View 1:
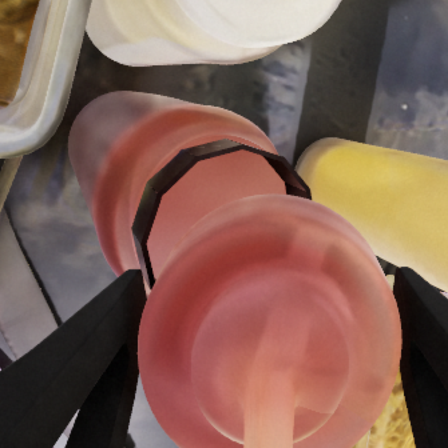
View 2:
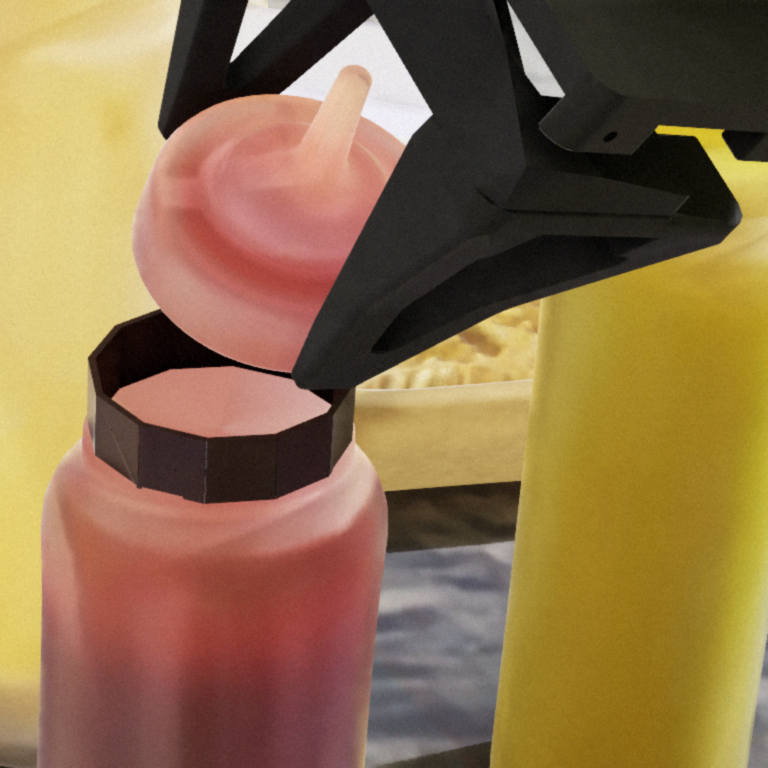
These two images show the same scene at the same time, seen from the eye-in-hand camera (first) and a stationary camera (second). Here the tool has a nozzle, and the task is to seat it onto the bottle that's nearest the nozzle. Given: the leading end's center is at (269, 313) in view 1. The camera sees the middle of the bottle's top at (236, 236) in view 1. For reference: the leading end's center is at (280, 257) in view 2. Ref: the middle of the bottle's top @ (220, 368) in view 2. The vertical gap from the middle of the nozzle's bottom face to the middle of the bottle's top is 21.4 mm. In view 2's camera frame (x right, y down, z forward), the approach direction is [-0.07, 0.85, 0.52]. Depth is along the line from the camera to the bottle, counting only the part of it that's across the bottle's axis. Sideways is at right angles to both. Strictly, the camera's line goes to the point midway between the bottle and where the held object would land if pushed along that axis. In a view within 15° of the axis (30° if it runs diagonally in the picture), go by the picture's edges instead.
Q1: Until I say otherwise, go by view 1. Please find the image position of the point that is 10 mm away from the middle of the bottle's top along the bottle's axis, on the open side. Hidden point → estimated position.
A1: (251, 249)

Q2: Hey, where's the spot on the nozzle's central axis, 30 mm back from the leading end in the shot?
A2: (268, 400)

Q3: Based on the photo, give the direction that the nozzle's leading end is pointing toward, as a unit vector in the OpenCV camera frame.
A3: [0.00, -0.10, 0.99]

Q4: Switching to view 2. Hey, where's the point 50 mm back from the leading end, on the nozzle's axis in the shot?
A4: (353, 87)

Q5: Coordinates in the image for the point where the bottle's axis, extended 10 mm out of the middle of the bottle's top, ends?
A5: (223, 322)

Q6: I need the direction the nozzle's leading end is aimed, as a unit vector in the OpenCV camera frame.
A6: [-0.28, 0.55, 0.79]

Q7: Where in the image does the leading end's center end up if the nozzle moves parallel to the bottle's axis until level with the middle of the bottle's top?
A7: (274, 356)

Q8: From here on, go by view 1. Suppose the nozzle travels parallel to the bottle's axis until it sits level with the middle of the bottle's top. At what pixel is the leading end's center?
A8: (235, 277)

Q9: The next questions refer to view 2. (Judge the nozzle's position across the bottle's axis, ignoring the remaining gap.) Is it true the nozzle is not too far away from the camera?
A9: No

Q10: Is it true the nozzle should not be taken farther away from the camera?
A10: Yes

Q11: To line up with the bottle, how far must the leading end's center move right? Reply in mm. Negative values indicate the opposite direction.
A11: -10.0

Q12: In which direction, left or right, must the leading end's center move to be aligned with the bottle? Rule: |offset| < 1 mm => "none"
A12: left

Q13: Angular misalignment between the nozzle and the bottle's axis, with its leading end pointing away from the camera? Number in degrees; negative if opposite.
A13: 23
